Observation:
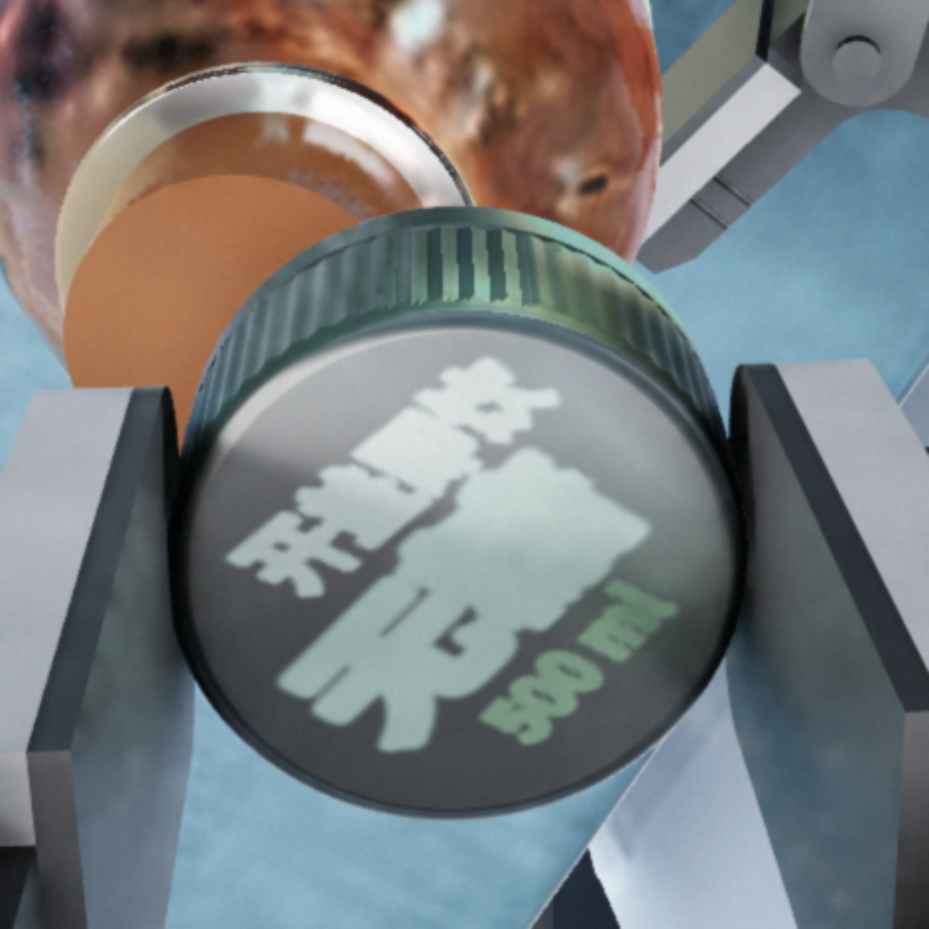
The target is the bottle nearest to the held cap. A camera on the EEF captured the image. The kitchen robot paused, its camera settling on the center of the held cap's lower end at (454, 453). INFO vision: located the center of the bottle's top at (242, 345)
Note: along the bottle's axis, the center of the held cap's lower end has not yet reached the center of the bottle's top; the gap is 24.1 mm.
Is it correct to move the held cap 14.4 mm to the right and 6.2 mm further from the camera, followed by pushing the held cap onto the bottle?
Not yet. That move goes the wrong way. Swing the held cap's back end 3° to the left, pivoting on its leading end. Move the held cap 14.4 mm to the left and 6.2 mm further from the camera. Then slide it straight on.
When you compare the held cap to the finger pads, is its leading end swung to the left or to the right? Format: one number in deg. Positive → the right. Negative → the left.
0
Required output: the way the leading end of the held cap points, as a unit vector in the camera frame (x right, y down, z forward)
[-0.05, -0.34, 0.94]
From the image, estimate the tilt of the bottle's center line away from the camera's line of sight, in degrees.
24°
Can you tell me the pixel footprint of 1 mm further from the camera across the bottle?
13.1
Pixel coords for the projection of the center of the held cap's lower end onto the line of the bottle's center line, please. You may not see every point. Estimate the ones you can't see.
(195, 505)
